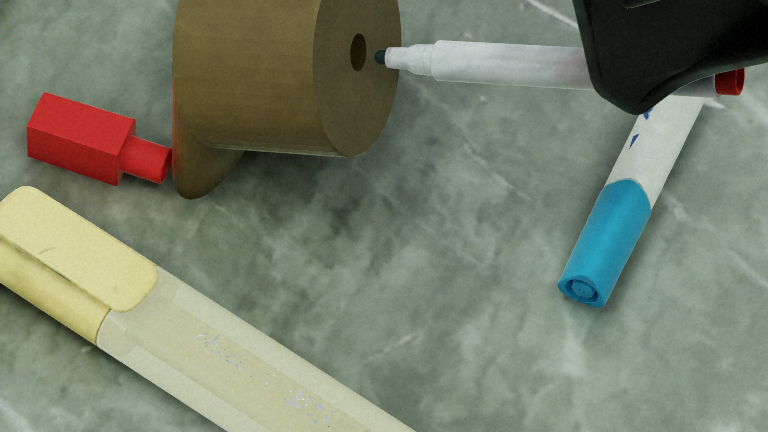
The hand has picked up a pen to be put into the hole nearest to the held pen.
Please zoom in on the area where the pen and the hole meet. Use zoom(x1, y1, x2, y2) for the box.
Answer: zoom(280, 0, 510, 230)
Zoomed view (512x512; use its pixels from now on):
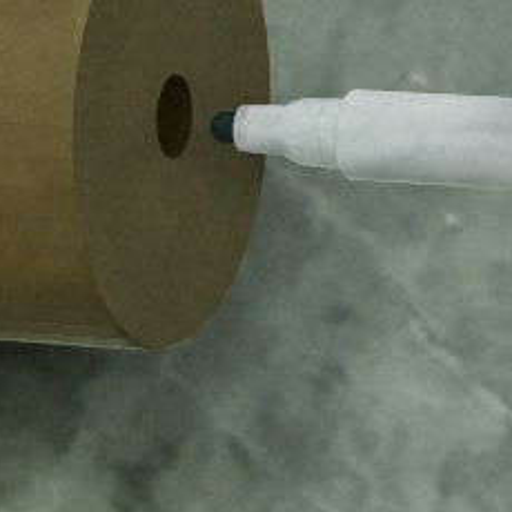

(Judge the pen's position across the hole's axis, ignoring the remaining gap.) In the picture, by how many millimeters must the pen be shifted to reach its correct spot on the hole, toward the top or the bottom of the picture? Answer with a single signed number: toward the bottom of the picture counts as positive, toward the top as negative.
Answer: -0.8 mm

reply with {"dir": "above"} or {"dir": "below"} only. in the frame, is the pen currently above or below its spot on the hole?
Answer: {"dir": "below"}

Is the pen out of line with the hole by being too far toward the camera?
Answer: Yes

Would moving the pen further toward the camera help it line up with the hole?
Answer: No

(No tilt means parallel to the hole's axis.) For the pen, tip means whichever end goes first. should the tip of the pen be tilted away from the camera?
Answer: yes

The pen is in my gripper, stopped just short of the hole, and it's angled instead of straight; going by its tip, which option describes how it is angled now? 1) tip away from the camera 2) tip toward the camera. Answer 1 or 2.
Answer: 2

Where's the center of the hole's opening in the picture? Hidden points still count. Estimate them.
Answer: (174, 116)

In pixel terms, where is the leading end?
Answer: (210, 126)

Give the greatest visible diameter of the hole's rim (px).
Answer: 85 px

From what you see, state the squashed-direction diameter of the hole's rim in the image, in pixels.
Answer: 36 px

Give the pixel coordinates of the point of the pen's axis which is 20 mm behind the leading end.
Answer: (390, 136)

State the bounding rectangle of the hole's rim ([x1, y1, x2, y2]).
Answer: [156, 74, 192, 158]

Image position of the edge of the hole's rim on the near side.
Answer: (156, 115)

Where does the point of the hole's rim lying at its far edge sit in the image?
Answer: (192, 117)

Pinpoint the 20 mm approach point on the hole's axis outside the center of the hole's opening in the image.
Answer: (350, 126)

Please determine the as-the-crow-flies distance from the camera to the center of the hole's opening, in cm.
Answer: 66.1 cm

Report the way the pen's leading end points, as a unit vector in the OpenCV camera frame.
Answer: [-0.92, -0.07, 0.39]

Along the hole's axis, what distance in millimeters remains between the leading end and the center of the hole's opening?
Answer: 5.9 mm

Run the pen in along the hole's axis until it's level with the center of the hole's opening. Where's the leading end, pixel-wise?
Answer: (158, 123)

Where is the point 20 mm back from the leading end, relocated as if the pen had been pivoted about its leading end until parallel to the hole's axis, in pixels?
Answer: (388, 136)
